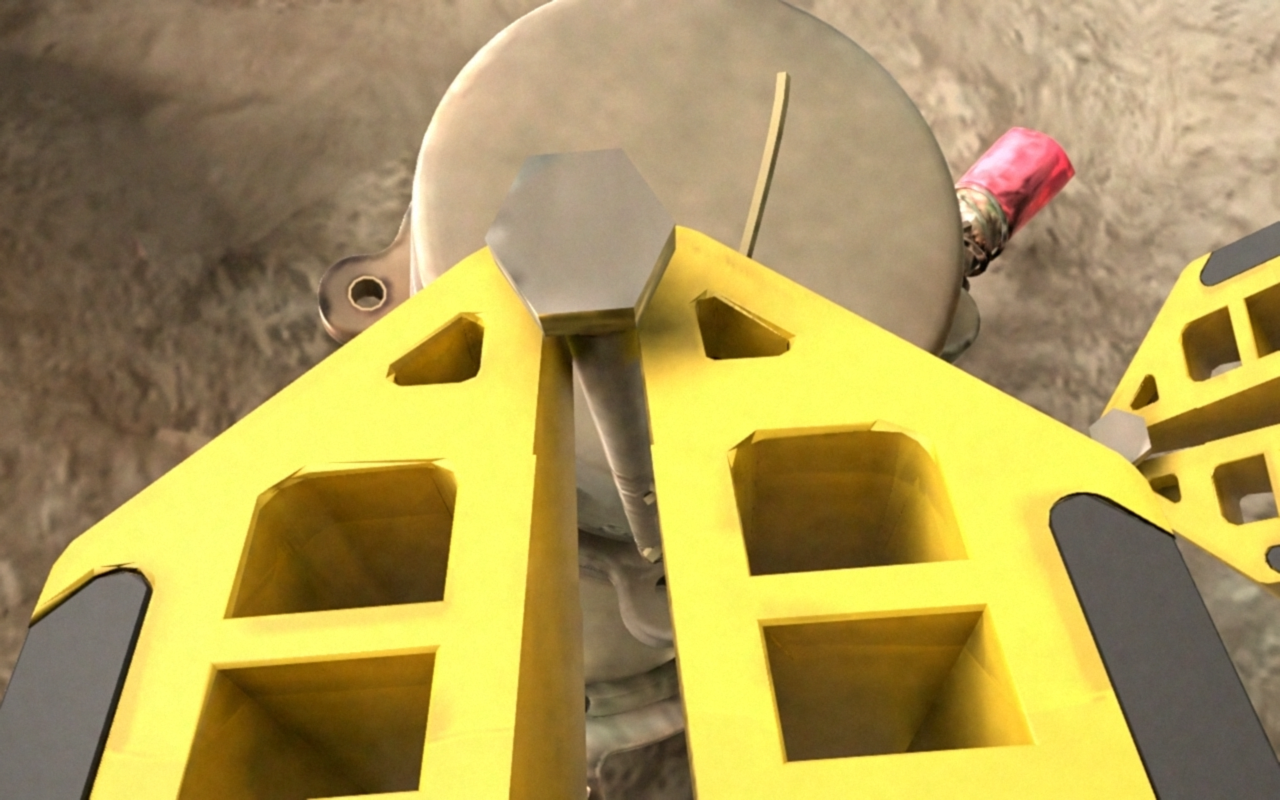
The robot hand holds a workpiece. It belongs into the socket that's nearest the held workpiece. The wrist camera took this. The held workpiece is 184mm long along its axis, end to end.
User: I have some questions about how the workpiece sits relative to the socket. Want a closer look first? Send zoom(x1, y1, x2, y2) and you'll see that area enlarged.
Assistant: zoom(530, 460, 690, 620)
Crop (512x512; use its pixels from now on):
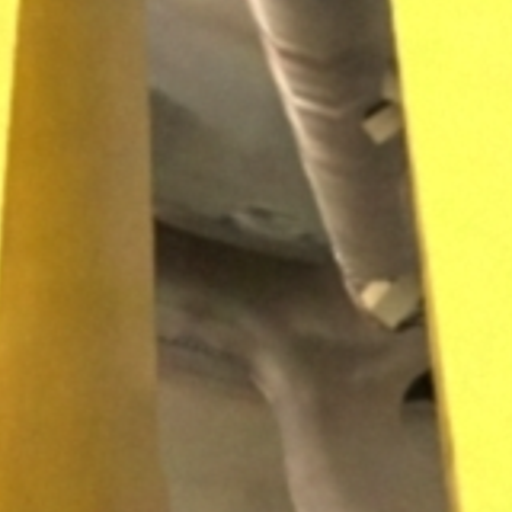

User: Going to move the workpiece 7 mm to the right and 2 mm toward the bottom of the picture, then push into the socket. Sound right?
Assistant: No. Swing the workpiece's top 10° to the right and 7° toward the top of the picture, pivoting on its bottom. Then make that move, and slide it straight in.
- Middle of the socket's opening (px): x=448, y=413
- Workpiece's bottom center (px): x=397, y=286
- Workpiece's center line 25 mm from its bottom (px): x=385, y=238
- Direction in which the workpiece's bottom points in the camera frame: [0.03, 0.20, 0.98]

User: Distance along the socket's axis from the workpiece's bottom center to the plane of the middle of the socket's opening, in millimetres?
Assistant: Unclear from nearly end-on: probably 16 to 46 mm. A look from the side would help.
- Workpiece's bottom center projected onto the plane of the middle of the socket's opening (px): x=339, y=376
